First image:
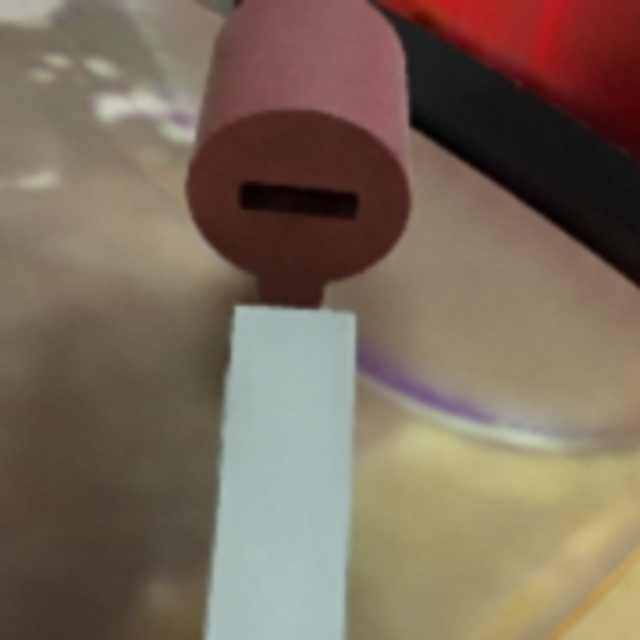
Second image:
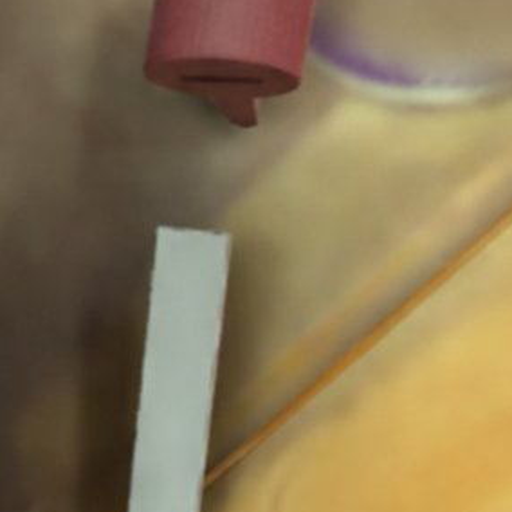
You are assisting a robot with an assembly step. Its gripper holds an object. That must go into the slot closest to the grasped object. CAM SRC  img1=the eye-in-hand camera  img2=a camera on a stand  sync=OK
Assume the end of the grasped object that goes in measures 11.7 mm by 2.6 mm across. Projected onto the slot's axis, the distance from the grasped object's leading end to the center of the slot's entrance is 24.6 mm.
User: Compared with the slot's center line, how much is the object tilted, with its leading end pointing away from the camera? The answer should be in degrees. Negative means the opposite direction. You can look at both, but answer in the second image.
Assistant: -9
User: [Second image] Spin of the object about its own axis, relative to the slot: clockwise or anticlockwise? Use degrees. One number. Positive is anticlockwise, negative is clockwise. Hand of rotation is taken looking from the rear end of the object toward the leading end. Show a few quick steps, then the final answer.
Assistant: Across its leading end, its midline runs from (158, 226) to (231, 233)
Matched to the slot, that would run from (157, 226) to (231, 232)
So it's rolled about 2° anticlockwise
So: 2
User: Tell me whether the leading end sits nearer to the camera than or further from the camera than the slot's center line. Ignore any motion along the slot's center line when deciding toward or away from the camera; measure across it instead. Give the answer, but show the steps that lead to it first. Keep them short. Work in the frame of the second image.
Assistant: The second image: leading end at (194, 229), slot at (219, 79)
The first image: leading end at (292, 314), slot at (298, 200)
Let g be the gap along the axis, d the offset away from the second image's camera, and s the offset to the right in the second image
s ≈ 0.0 mm
In the second image it looks 23.3 mm out along the axis: 0.97 g + 0.25 d = 23.3
In the first image it looks 11.3 mm out along the axis: 0.53 g + 0.83 d + 0.15 s = 11.3
Solving: g = 24.6 mm, d = -2.1 mm
So: Nearer
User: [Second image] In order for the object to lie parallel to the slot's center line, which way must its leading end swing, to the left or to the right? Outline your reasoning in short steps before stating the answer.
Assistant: Leading end at (194, 229)
30 mm back along its center line: (174, 408)
If it were straight, that would be at (163, 412)
The difference has a component of 9.7 px to the right
At about 6.31 px/mm, that's 9.7 / 6.31 = 1.5 mm
Its rear end leans asin(1.5 / 30) = 3° that way, so its leading end points to the left
So: Right
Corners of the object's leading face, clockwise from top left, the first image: (231, 302), (355, 310), (353, 328), (231, 320)
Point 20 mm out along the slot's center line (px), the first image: (289, 303)
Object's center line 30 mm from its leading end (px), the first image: (278, 572)
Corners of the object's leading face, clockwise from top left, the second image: (156, 226), (160, 225), (233, 232), (230, 233)
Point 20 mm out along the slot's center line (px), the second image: (198, 202)
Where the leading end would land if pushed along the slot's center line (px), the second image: (219, 76)
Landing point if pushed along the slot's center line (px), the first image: (302, 185)
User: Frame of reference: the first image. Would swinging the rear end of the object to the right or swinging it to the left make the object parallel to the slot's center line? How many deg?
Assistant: Left, 1°
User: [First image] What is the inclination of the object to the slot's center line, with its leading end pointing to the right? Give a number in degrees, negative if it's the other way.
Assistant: -1
